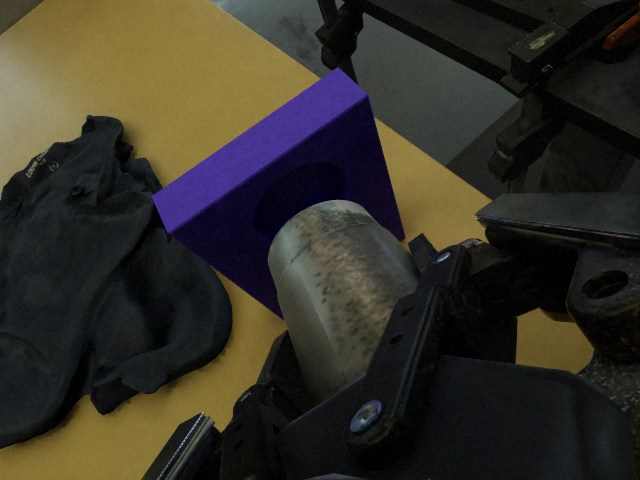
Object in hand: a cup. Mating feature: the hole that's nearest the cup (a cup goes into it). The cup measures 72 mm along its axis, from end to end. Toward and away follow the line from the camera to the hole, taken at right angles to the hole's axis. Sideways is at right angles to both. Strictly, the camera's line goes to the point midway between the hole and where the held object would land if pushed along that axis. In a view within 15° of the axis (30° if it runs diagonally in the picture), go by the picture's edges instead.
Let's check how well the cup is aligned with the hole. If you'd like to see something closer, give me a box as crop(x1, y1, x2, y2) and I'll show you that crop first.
crop(180, 110, 440, 370)
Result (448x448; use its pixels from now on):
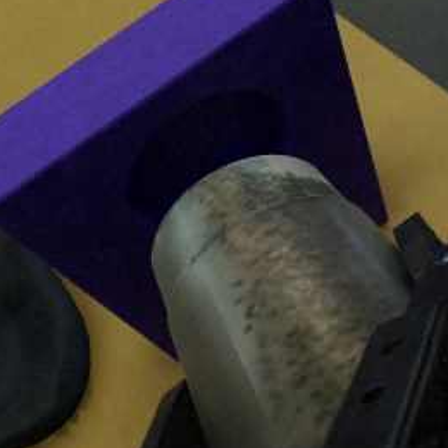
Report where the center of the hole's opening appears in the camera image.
[214, 167]
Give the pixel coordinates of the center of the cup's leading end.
[239, 226]
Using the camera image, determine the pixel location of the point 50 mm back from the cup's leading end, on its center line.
[342, 391]
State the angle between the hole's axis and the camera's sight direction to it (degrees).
53°
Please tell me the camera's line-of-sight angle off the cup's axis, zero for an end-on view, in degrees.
54°
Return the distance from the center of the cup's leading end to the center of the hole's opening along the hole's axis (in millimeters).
23.8 mm
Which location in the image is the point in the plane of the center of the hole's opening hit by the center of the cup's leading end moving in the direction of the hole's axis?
[195, 165]
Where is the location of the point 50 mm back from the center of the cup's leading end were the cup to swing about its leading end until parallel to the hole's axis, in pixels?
[354, 389]
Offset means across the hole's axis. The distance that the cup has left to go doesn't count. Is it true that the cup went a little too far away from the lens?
No
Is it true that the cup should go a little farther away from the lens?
Yes
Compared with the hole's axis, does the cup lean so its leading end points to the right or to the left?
Right
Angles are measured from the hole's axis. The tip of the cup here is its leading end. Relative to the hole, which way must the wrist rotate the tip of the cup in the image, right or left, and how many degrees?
Left, 3 degrees
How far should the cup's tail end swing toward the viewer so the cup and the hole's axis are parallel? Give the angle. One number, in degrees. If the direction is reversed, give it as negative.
-4
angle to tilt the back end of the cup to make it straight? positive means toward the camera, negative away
-4°
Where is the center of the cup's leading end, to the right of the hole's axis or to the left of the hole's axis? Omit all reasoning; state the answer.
Left
